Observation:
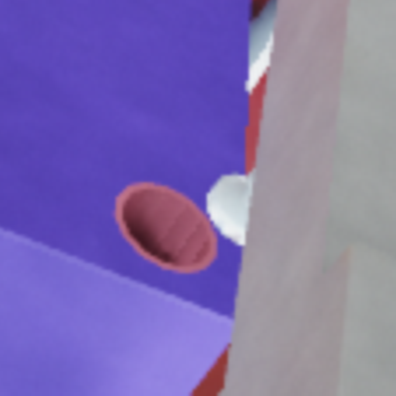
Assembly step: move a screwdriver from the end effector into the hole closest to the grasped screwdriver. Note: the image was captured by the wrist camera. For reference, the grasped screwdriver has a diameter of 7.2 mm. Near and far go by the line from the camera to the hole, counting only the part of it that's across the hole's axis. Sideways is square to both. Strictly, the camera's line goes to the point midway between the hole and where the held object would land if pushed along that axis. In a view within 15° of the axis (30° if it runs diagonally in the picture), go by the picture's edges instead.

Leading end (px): (239, 219)
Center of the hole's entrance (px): (166, 227)
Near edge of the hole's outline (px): (146, 252)
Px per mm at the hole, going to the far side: 6.9
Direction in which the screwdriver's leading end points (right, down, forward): [-0.52, 0.73, 0.44]
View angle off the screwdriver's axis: 54°
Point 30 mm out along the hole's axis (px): (326, 3)
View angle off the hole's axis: 51°

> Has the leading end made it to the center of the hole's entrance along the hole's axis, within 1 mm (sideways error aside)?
No
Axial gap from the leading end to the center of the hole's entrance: 8.6 mm
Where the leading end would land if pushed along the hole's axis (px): (194, 280)

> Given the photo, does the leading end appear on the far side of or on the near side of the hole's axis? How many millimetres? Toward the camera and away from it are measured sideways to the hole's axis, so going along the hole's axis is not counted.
Near side, 3.7 mm

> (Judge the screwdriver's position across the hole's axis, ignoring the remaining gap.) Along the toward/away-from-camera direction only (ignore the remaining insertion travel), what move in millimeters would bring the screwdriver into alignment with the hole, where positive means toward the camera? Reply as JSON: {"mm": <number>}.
{"mm": -3.7}
